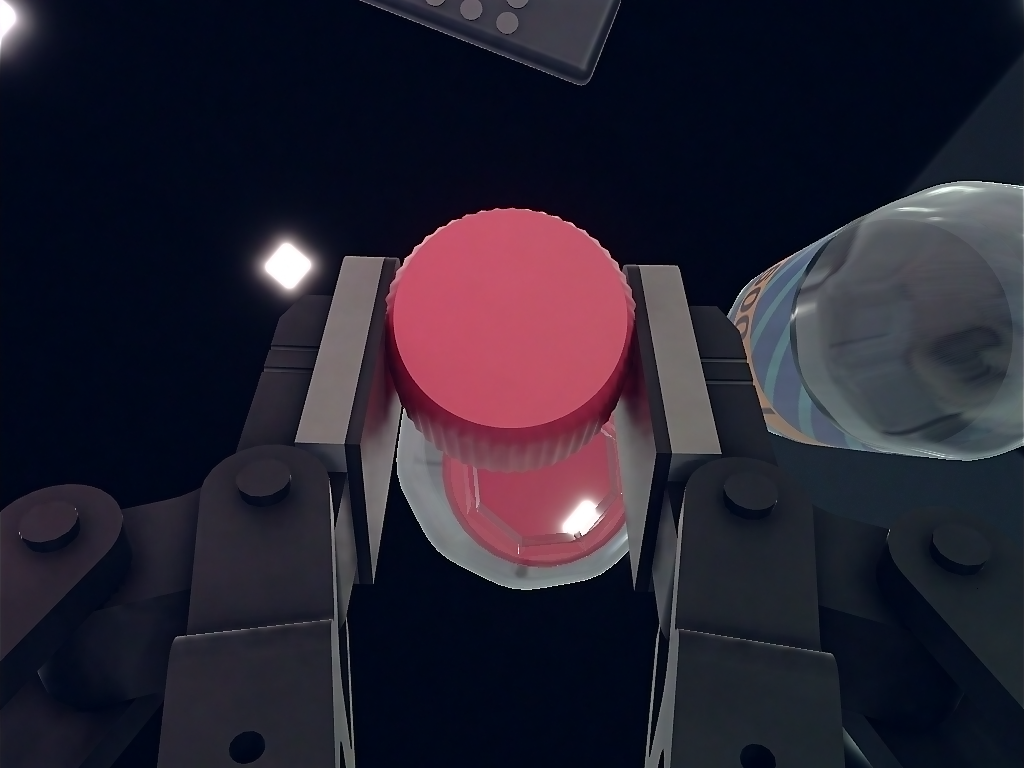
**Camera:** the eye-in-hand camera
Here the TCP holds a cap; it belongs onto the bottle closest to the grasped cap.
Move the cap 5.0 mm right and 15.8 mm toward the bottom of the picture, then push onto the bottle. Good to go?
No. Tilt the cap's tail end 16° toward the bottom of the picture, pivoting on its leading end. Then make that move, and slide it straight on.
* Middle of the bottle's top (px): [544, 473]
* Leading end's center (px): [509, 358]
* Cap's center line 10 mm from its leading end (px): [510, 332]
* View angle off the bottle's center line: 4°
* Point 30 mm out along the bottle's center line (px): [551, 489]
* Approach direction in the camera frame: [0.01, 0.02, 1.00]
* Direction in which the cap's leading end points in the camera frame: [-0.01, 0.29, 0.96]
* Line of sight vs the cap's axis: 19°
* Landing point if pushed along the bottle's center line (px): [510, 363]
